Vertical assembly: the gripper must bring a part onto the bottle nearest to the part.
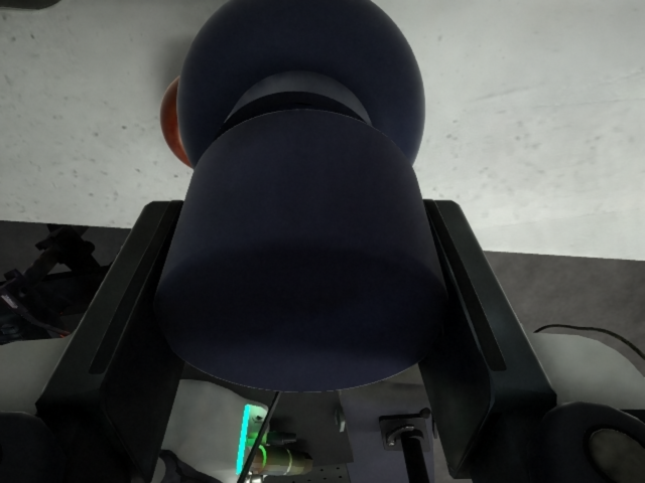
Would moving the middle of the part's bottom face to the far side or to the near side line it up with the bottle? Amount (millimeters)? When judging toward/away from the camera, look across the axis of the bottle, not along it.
1.6 mm to the near side
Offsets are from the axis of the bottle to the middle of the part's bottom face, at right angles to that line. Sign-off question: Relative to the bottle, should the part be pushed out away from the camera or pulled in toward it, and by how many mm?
In toward the camera, 1.6 mm
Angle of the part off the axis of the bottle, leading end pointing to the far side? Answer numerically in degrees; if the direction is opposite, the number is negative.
-16
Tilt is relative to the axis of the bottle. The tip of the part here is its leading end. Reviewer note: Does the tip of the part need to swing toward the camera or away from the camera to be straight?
The tip needs to swing 16° away from the camera.
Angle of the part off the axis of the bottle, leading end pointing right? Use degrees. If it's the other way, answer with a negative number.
-1
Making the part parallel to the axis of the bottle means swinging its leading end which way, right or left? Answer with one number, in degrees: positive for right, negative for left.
1
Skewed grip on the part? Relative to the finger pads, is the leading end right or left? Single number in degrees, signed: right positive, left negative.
0
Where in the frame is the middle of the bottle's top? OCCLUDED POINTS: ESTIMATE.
(297, 184)
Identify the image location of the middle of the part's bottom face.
(305, 207)
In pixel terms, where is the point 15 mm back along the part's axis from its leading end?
(304, 269)
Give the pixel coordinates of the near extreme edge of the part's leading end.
(313, 106)
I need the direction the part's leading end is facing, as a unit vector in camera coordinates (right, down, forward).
[-0.02, -0.74, 0.67]
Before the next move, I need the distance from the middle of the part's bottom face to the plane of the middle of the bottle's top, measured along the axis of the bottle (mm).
6.8
